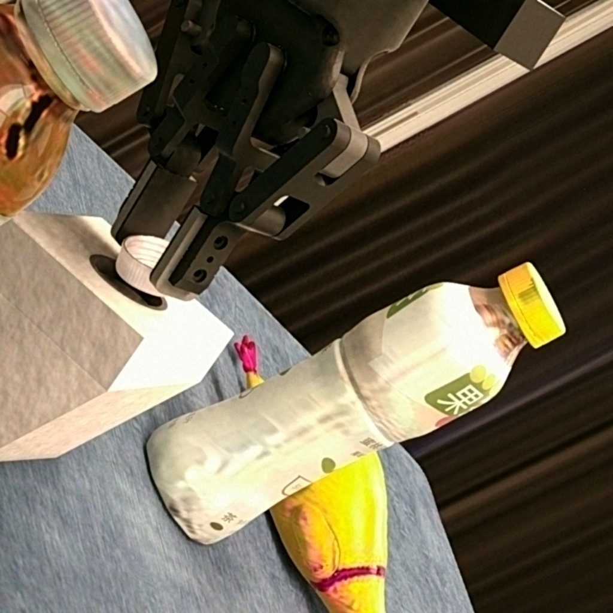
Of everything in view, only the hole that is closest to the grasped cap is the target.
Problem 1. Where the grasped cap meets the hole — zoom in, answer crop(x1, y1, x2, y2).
crop(30, 200, 200, 370)
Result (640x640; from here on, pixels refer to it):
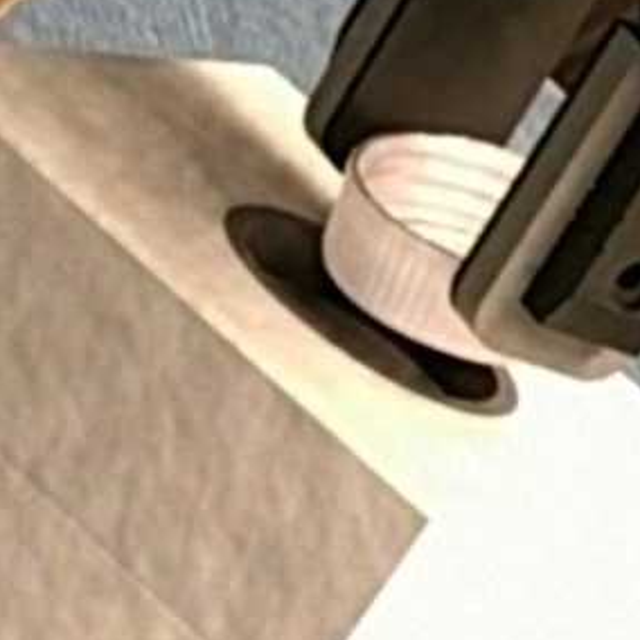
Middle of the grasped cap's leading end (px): (458, 296)
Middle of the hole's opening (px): (372, 309)
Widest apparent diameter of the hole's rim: 302 px
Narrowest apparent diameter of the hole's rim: 87 px
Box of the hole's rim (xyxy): [244, 218, 498, 402]
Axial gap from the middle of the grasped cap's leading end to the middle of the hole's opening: 6.6 mm
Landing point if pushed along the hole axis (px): (425, 344)
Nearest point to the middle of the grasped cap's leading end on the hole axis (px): (405, 261)
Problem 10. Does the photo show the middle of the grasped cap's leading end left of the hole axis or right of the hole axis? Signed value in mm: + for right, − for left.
6.9
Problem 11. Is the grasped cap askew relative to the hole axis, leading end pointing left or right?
Right
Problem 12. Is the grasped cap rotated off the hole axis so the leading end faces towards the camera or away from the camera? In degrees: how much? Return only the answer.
9° away
